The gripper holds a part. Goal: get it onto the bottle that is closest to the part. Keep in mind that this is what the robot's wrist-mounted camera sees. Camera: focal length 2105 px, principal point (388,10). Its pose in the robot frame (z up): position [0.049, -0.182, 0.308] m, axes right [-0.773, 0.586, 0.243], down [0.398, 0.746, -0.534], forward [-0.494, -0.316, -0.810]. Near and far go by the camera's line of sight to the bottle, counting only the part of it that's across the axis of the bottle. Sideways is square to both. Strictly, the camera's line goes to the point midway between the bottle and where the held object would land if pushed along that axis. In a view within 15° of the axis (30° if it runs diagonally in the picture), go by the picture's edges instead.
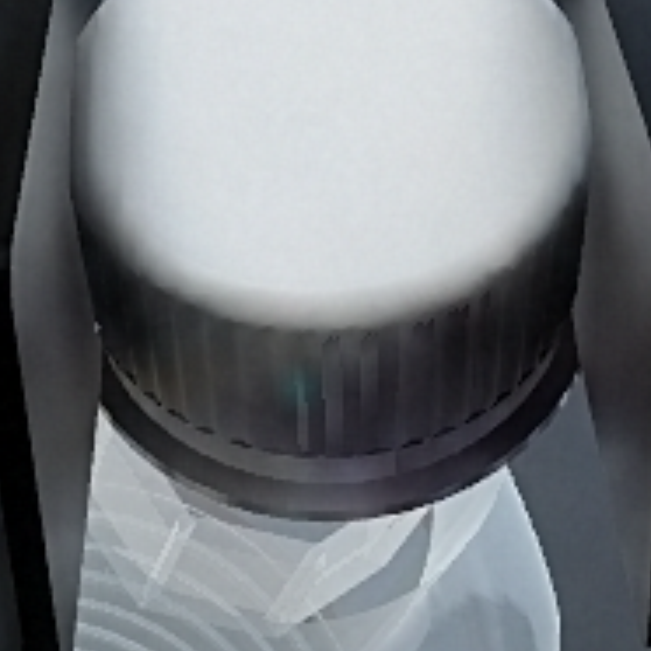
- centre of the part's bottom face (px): (332,289)
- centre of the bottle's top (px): (281,384)
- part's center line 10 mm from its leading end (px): (328,172)
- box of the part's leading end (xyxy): [69, 90, 594, 525]
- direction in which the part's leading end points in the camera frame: [0.00, 0.67, 0.74]
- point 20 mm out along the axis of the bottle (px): (363,225)
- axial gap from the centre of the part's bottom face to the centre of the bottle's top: 11.8 mm
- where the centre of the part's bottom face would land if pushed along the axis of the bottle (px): (286,378)
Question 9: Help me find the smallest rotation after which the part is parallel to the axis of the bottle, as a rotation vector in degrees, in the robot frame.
[-16, -6, 0]
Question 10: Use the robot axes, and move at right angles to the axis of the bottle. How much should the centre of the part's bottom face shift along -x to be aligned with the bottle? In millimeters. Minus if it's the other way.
-0.5
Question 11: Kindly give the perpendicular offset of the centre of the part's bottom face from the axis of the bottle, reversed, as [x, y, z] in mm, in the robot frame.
[0.5, 0.1, 0.0]
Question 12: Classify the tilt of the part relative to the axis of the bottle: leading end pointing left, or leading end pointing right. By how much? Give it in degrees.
16° right
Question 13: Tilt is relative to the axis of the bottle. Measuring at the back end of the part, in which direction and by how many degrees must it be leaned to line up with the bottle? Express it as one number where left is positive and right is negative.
-16°
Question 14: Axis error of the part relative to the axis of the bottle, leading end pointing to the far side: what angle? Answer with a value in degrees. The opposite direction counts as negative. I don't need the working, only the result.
-3
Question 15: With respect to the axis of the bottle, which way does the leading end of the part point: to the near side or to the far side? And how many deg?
3° to the near side
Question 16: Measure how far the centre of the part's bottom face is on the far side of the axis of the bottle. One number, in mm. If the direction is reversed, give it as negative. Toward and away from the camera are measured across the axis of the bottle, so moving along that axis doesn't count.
0.5
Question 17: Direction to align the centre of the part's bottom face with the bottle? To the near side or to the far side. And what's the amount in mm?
0.5 mm to the near side
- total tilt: 16°
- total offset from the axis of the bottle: 0.5 mm
